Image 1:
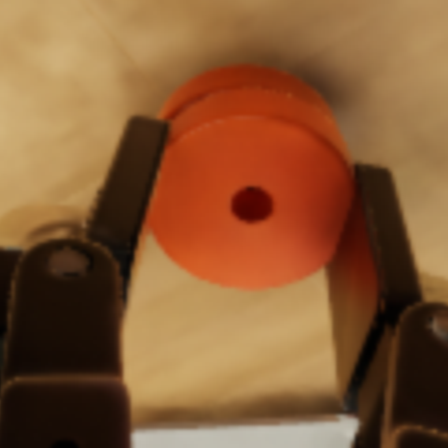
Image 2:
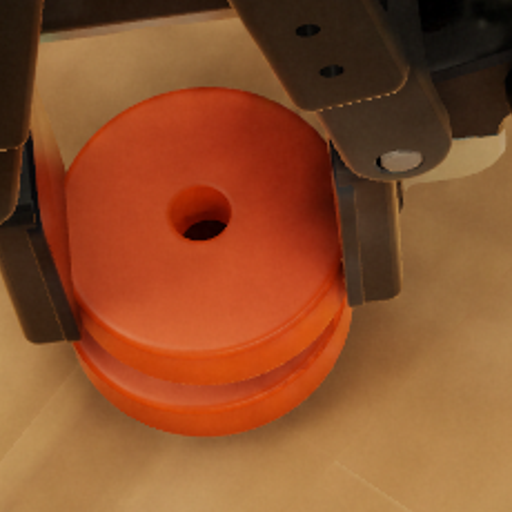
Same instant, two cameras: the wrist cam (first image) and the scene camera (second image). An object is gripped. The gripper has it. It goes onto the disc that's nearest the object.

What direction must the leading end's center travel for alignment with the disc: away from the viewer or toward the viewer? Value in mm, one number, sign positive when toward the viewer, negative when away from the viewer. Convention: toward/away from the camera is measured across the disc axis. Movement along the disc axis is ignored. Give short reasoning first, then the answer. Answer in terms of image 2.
Image 2: leading end at [209, 252], disc at [202, 275]
Image 1: leading end at [253, 175], disc at [244, 175]
Let g be the gap along the axis, d the offset away from image 2's camera, and s the offset to the right in image 2
s ≈ 1.6 mm
In image 2 it looks 2.5 mm out along the axis: 0.39 g + 0.92 d = 2.5
In image 1 it looks 0.0 mm out along the axis: 0.56 g - 0.83 d - 0.02 s = 0.0
Solving: g = 2.5 mm, d = 1.7 mm
=> 1.7
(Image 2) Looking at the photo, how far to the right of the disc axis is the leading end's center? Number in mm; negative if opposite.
1.6
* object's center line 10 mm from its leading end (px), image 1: [251, 208]
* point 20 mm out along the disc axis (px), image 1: [237, 244]
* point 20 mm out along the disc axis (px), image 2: [183, 210]
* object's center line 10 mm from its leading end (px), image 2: [201, 218]
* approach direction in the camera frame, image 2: [0.12, 0.38, 0.92]
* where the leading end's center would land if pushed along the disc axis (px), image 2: [211, 260]
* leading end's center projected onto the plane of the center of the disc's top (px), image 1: [254, 168]
